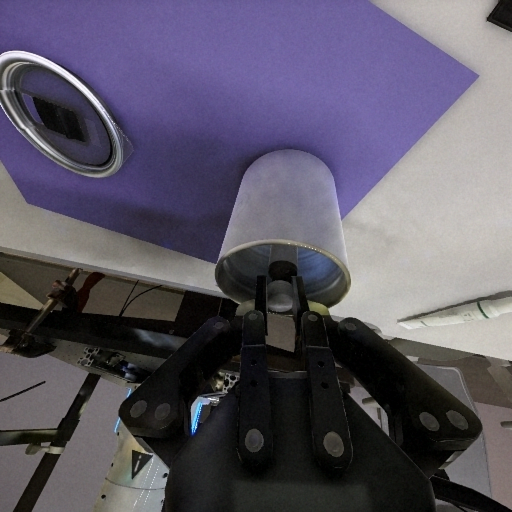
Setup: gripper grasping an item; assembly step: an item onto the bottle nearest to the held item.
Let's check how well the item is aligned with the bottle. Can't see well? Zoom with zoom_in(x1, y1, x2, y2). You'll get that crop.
zoom_in(210, 230, 310, 330)
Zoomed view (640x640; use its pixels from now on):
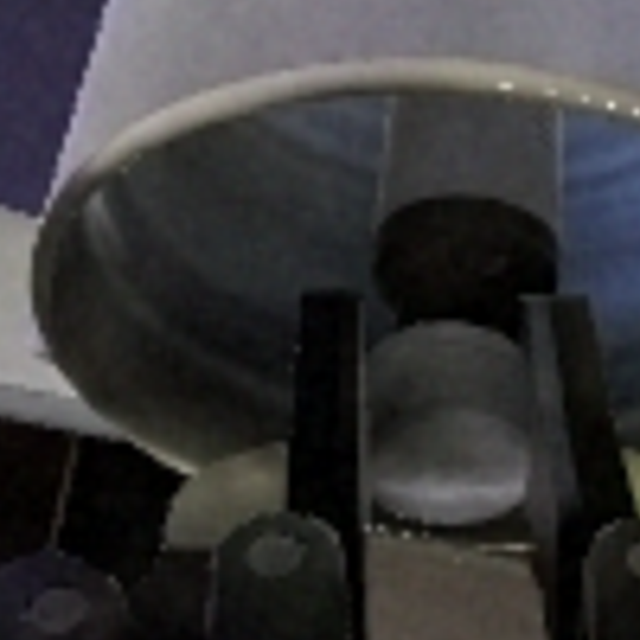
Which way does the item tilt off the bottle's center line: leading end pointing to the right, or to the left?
Left
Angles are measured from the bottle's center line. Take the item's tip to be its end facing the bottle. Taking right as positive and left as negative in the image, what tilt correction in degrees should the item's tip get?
5°
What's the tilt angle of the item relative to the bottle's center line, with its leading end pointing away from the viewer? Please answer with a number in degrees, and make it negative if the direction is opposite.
11
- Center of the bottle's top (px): (459, 345)
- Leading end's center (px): (445, 381)
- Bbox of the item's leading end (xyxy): [356, 320, 533, 438]
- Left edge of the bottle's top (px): (393, 340)
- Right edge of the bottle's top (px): (526, 351)
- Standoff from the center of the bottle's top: 4.8 mm
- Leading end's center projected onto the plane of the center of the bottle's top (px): (447, 347)
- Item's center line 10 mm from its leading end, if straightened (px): (439, 456)
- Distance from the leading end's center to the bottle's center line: 1.6 mm
